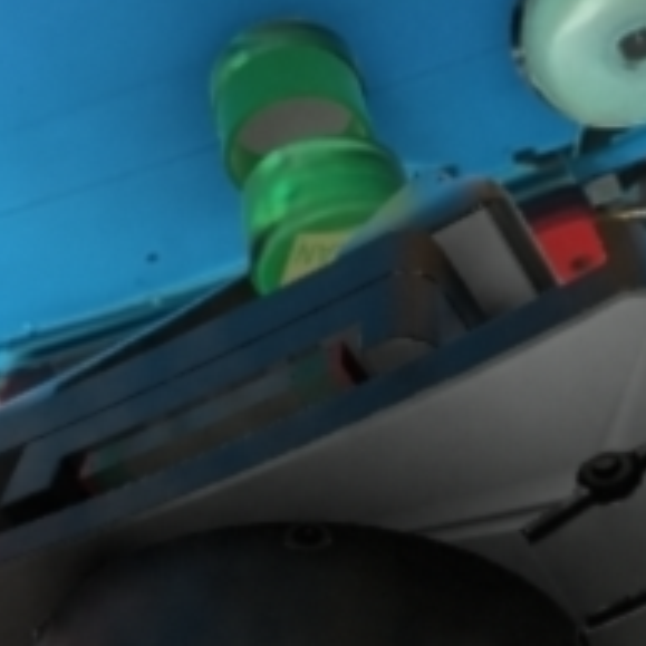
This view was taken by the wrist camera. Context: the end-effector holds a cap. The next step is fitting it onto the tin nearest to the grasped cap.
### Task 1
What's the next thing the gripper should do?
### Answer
Tilt the cap's back end 4 deg to the near side, pivoting on its leading end. Shift the cap 0.0026 m left and 0.0085 m to the near side. Then push it straight on.
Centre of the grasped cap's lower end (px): [325, 197]
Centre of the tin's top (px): [299, 152]
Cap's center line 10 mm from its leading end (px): [334, 238]
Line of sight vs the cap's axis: 45 deg
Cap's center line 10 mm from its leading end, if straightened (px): [333, 235]
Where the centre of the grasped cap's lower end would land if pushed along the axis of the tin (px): [322, 186]
